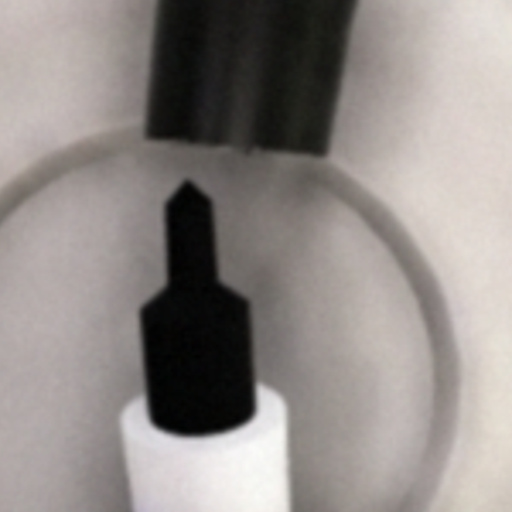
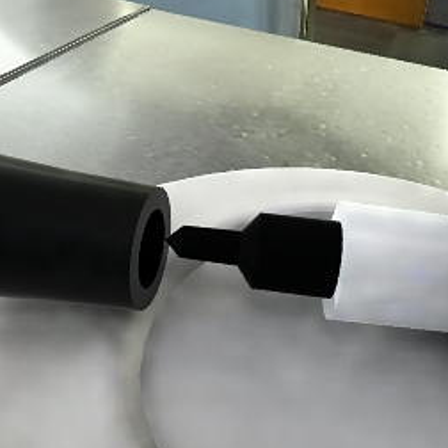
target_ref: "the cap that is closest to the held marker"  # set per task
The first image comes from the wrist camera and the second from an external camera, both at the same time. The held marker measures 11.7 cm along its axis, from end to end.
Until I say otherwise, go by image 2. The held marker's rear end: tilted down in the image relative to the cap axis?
No
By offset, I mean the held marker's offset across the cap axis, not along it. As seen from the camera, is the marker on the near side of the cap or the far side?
near
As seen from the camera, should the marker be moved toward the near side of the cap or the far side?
far
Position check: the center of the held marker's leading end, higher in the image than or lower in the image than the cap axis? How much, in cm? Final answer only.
0.1 cm higher
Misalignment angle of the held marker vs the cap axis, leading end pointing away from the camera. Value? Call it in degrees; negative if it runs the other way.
-9.5
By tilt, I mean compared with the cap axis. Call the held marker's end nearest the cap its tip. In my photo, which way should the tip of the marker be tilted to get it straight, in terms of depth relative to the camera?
Away from the camera
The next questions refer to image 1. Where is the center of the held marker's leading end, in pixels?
(187, 178)
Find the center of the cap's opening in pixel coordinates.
(236, 147)
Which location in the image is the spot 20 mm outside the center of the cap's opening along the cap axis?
(213, 362)
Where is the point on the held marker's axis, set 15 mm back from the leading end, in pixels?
(197, 349)
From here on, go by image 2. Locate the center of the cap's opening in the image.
(152, 248)
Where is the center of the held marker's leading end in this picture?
(164, 239)
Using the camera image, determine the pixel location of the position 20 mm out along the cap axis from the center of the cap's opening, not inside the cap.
(303, 271)
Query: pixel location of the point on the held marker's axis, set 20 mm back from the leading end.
(326, 258)
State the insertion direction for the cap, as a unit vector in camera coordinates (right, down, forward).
[-0.99, -0.15, -0.02]
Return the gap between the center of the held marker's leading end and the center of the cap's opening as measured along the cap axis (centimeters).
0.3
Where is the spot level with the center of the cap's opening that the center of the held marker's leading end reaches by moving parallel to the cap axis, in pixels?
(140, 235)
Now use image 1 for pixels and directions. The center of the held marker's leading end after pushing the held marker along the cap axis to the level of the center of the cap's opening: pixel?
(191, 142)
